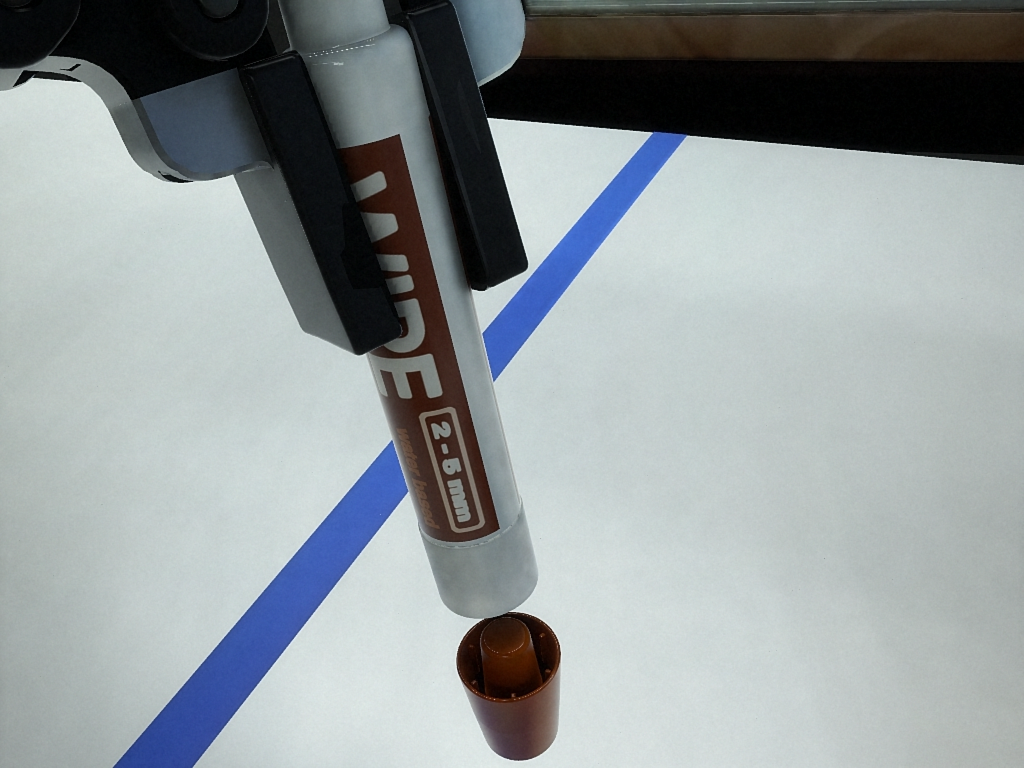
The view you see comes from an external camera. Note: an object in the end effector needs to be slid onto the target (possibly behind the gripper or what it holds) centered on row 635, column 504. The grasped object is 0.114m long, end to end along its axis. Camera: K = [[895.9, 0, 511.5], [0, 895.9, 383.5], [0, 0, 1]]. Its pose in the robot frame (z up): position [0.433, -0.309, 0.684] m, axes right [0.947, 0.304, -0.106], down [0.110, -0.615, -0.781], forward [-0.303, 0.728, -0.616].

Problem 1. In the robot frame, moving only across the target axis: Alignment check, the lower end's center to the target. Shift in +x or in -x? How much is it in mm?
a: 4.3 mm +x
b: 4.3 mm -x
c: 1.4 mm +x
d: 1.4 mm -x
a
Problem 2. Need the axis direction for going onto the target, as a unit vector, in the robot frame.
[0.00, 0.00, -1.00]
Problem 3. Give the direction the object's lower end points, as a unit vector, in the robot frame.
[0.11, -0.09, -0.99]
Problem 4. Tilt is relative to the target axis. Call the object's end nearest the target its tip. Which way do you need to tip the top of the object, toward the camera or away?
toward
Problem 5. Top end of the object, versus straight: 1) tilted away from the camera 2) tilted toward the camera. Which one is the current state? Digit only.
1
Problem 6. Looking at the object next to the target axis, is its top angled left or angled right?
left
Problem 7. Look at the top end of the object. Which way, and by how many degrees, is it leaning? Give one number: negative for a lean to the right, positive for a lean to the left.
+3°
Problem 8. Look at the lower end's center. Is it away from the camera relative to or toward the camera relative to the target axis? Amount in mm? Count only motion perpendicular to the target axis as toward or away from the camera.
7.5 mm away
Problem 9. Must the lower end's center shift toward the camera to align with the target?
yes
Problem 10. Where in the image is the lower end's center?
[489, 581]
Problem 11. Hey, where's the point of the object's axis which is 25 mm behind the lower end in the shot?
[458, 469]
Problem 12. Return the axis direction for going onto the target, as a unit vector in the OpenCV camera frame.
[0.11, 0.78, 0.62]
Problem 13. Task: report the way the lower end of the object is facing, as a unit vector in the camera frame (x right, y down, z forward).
[0.19, 0.84, 0.51]
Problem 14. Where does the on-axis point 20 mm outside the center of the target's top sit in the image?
[490, 559]
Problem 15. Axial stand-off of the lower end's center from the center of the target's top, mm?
5.9 mm
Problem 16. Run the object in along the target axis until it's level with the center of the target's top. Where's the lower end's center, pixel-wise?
[493, 602]
